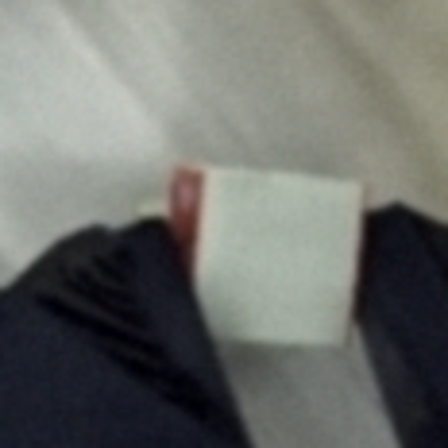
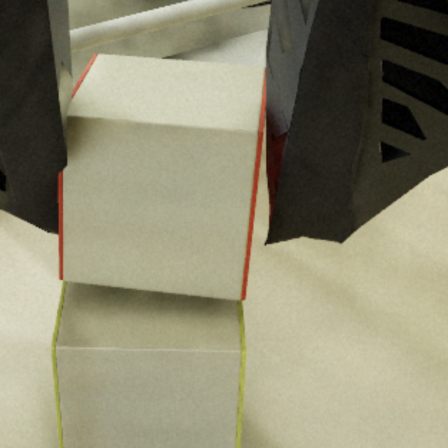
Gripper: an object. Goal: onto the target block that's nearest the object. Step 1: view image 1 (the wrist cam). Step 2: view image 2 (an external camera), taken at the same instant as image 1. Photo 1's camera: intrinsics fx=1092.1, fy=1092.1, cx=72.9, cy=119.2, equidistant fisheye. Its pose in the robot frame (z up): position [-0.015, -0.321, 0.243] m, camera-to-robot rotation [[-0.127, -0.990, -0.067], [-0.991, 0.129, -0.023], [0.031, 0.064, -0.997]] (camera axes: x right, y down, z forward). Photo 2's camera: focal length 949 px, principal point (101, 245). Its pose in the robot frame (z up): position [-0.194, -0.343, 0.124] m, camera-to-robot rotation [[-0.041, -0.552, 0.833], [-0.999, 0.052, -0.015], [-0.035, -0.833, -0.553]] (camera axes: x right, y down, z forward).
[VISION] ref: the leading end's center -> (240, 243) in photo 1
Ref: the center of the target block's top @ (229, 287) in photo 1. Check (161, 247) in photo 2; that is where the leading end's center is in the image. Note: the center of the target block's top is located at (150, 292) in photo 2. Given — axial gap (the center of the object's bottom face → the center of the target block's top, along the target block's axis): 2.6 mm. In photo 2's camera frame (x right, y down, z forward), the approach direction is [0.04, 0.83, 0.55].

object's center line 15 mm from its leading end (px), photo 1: (259, 251)
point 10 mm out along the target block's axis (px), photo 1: (238, 298)
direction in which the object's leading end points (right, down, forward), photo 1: [-0.08, 0.01, 1.00]
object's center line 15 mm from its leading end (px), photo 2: (166, 168)
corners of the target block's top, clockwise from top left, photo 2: (68, 243), (238, 245), (247, 351), (49, 347)
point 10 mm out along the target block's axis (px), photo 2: (150, 242)
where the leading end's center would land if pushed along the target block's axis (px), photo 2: (161, 260)
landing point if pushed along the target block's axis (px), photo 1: (238, 241)
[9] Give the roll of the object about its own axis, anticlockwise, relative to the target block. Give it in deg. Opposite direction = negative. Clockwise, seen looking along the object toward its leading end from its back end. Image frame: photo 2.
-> -6
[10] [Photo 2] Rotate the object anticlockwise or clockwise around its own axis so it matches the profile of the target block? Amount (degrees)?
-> 6° anticlockwise
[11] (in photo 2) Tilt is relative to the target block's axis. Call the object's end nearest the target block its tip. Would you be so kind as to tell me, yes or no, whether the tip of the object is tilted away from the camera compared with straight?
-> No
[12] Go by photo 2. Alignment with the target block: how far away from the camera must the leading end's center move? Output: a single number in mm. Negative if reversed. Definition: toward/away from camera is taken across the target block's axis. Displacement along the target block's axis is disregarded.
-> -9.5
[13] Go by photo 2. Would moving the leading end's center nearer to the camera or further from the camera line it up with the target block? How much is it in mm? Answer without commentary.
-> 9.5 mm nearer
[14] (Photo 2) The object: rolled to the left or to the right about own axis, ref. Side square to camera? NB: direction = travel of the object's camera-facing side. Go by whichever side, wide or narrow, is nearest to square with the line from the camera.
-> left
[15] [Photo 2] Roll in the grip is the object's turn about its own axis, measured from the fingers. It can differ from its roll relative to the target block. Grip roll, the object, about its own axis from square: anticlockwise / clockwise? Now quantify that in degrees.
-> 6° clockwise
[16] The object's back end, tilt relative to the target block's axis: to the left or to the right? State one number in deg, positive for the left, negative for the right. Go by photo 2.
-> -3
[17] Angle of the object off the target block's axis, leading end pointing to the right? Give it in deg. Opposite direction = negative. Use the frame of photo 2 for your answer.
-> -3
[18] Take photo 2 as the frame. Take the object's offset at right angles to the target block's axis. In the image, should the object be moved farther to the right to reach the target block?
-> No
